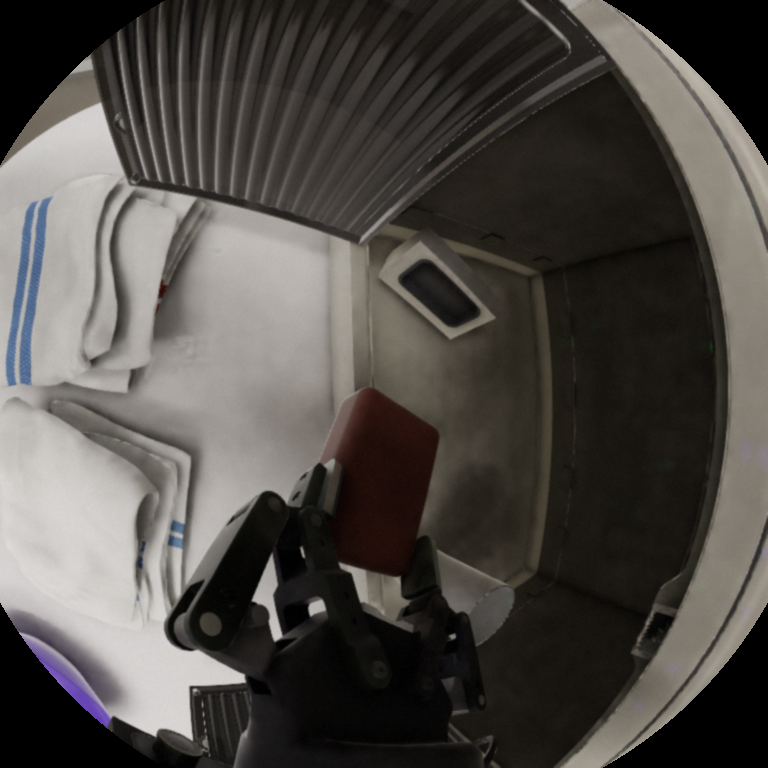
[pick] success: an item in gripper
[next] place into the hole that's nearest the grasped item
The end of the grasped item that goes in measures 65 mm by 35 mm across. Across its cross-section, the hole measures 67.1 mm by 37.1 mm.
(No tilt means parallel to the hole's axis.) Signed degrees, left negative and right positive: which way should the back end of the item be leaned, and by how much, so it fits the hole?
-3°
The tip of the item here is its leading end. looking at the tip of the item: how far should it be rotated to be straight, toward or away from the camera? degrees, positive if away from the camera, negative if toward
-3°
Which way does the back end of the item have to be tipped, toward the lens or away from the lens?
Away from the lens
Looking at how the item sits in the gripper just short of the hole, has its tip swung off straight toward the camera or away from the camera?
Its tip has swung 3° away from the camera.
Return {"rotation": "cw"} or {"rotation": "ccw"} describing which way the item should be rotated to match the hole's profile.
{"rotation": "cw"}
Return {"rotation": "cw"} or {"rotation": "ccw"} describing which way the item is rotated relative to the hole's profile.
{"rotation": "ccw"}
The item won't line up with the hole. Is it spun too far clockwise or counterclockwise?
It's spun 2° too far counterclockwise.
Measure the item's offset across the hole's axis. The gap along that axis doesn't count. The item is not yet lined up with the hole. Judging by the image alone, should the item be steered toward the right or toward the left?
Toward the right
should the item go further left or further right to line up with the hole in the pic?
further right
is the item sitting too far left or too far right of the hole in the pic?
too far left
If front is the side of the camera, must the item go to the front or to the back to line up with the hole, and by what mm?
To the front, 6.1 mm.
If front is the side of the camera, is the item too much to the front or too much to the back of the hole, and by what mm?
Too much to the back, 6.1 mm.
